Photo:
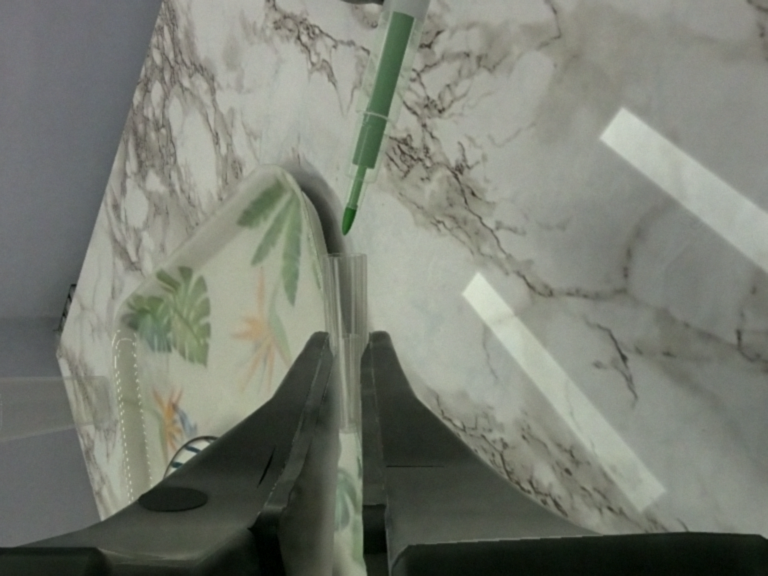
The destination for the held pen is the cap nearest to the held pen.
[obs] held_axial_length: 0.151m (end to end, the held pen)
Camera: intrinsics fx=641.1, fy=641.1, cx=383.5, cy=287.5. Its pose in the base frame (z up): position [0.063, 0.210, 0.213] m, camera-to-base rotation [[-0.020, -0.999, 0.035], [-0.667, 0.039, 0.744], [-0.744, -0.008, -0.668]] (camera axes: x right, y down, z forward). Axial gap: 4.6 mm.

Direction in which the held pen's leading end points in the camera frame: [-0.27, 0.96, 0.08]

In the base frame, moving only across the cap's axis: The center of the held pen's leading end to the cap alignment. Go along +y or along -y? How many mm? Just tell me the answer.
1.4 mm +y

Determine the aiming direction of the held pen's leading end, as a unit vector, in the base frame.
[-0.95, 0.28, 0.13]

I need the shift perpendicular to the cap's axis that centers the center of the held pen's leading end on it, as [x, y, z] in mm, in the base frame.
[0.3, 1.4, -1.0]

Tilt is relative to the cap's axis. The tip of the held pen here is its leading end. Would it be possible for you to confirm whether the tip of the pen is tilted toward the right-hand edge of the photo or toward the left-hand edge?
It is tilted toward the left-hand edge.

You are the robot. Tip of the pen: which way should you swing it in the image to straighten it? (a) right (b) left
a

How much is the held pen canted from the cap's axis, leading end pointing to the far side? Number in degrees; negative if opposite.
-2
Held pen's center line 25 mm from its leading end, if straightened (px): [340, 121]
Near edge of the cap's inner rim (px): [344, 256]
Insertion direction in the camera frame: [0.02, 0.99, 0.14]
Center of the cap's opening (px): [344, 255]

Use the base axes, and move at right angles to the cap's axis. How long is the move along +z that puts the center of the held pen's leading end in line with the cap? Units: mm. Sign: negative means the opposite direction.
-1.0
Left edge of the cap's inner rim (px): [325, 255]
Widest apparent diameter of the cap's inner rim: 37 px
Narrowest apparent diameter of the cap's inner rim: 3 px

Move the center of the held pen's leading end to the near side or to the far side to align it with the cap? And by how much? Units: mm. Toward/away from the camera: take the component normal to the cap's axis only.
Hard to tell from this view: somewhere between 6.0 mm to the near side and 6.0 mm to the far side. I'd look again from closer, or from another side.
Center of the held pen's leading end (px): [344, 235]
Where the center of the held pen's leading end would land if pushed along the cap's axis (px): [344, 255]
